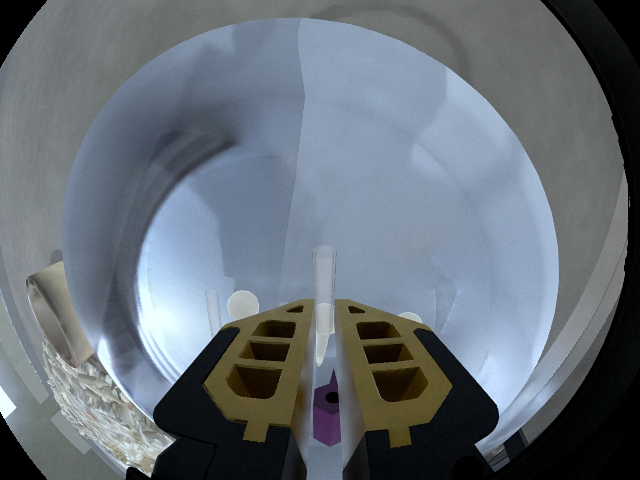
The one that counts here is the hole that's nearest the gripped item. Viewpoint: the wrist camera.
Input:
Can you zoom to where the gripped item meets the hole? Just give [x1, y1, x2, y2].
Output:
[210, 230, 440, 460]
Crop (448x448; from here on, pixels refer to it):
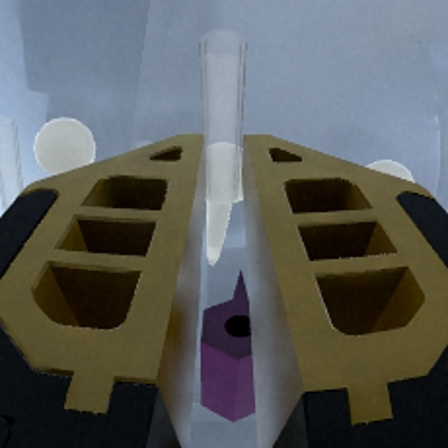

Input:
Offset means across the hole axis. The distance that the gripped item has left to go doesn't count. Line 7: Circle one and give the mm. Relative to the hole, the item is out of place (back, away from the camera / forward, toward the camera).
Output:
Back, away from the camera, 1.5 mm

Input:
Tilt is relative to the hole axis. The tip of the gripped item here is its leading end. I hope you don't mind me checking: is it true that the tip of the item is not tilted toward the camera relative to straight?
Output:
Yes

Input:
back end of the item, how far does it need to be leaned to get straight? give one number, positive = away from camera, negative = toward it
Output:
+20°

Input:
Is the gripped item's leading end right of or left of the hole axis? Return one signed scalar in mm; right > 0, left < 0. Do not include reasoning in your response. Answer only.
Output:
-5.5
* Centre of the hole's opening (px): [239, 326]
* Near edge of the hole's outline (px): [239, 338]
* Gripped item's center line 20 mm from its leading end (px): [222, 133]
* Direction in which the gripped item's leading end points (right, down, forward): [0.01, 0.81, 0.59]
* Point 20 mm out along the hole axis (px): [243, 276]
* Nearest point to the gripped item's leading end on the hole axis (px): [248, 198]
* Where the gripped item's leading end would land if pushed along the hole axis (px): [218, 321]
